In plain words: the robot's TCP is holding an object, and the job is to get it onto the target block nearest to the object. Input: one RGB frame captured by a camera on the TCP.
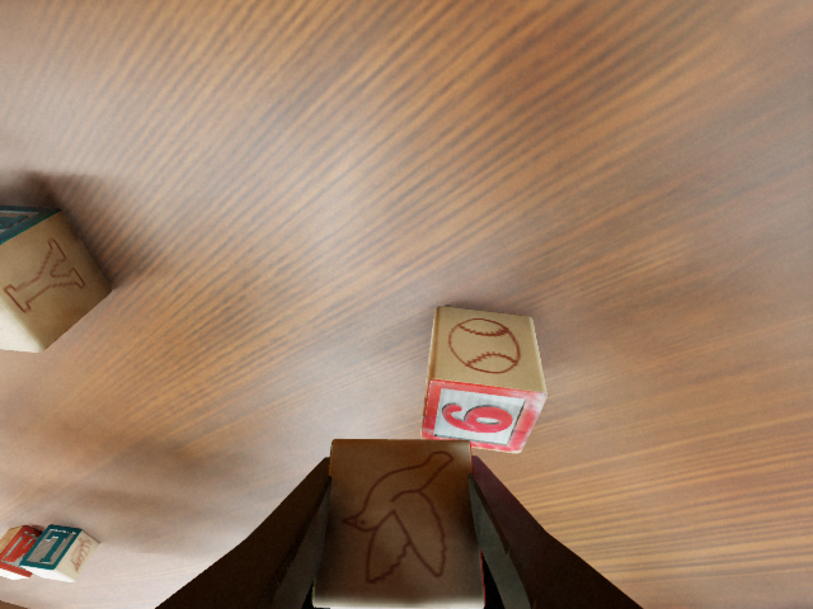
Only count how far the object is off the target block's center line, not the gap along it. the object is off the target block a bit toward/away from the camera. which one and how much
toward, 1.0 mm
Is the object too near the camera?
Yes
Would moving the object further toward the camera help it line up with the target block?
No
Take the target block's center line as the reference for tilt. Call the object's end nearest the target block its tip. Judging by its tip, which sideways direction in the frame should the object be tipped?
Right
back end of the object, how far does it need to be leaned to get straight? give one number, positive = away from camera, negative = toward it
-13°
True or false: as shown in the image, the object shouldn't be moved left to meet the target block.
True
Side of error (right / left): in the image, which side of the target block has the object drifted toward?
Left
